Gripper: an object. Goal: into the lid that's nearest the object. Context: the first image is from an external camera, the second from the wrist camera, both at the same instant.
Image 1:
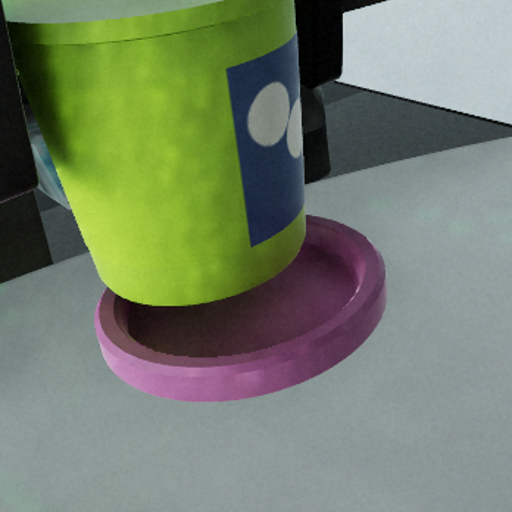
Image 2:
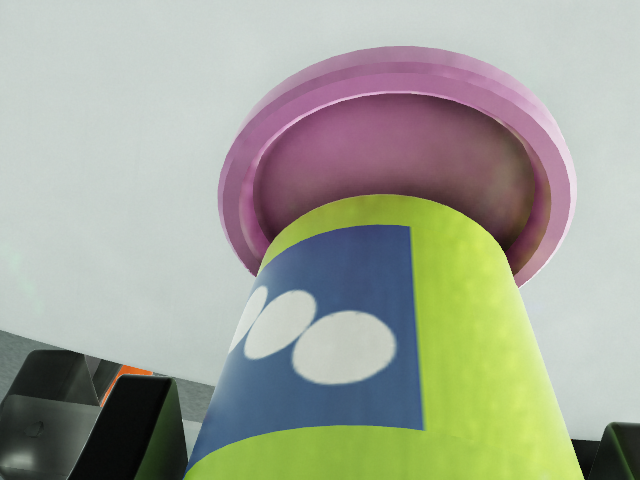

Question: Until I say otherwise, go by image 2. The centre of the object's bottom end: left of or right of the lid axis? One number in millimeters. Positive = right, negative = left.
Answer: -0.6
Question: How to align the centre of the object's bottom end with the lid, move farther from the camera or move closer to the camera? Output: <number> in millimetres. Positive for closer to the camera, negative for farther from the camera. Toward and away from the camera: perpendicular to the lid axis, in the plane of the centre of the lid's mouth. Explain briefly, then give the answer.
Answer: Image 2: leading end at (381, 282), lid at (388, 223)
Image 1: leading end at (205, 250), lid at (241, 278)
Let g be the gap along the axis, d the offset away from image 2's camera, and s the offset to the right in image 2
s ≈ -0.6 mm
In image 2 it looks 9.0 mm out along the axis: 0.65 g + 0.76 d = 9.0
In image 1 it looks 6.0 mm out along the axis: 0.87 g + 0.41 d - 0.27 s = 6.0
Solving: g = 1.9 mm, d = 10.2 mm
Answer: 10.2
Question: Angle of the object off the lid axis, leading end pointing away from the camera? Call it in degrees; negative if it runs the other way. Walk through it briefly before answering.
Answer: Leading end at (381, 282)
30 mm back along its center line: (369, 468)
If it were straight, that would be at (371, 468)
The difference has a component of 0.3 px farther from the camera
At about 4.12 px/mm, that's 0.3 / 4.12 = 0.1 mm
Its tail end leans asin(0.1 / 30) = 0° that way
Answer: 0
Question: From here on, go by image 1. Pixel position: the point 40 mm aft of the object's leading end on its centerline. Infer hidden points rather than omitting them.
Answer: (161, 22)
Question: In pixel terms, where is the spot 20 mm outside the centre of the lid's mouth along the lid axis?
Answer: (221, 169)
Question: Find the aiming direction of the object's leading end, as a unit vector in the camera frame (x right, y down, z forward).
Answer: [0.09, 0.88, 0.47]
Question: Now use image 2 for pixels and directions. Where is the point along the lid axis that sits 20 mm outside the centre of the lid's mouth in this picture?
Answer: (383, 333)
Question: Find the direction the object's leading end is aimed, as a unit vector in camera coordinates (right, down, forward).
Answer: [0.12, -0.67, 0.73]
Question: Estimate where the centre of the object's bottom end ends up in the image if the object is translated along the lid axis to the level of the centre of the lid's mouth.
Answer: (382, 274)
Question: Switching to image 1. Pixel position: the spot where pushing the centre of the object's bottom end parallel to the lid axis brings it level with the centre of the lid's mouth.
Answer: (207, 259)
